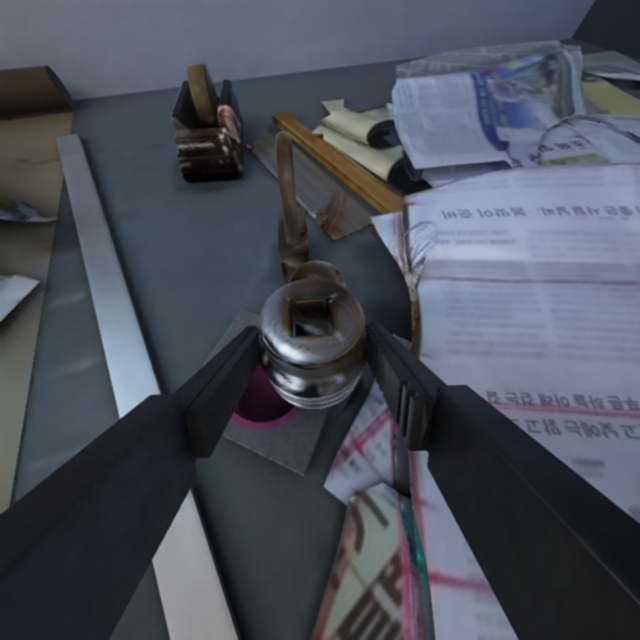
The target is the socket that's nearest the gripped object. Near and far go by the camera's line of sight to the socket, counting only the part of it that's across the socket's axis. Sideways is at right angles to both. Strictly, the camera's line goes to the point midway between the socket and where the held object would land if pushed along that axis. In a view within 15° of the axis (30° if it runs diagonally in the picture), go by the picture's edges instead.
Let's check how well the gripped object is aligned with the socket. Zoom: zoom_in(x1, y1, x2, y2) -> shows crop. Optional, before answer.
zoom_in(150, 240, 430, 520)
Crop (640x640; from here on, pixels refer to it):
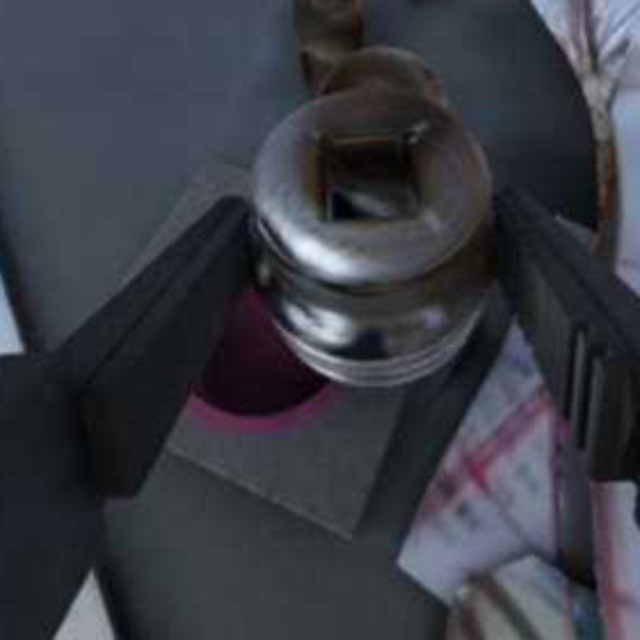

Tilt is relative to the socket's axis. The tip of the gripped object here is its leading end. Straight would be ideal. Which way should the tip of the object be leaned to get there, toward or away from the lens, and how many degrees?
Away from the lens, 4°

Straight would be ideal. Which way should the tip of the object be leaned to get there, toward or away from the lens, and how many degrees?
Away from the lens, 4°
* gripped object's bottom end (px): (375, 276)
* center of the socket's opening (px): (263, 317)
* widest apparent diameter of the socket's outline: 194 px
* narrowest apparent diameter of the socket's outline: 173 px
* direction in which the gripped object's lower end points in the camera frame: [0.00, 0.53, 0.85]
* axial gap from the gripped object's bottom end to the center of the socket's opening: 25.4 mm
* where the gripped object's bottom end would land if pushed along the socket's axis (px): (375, 310)
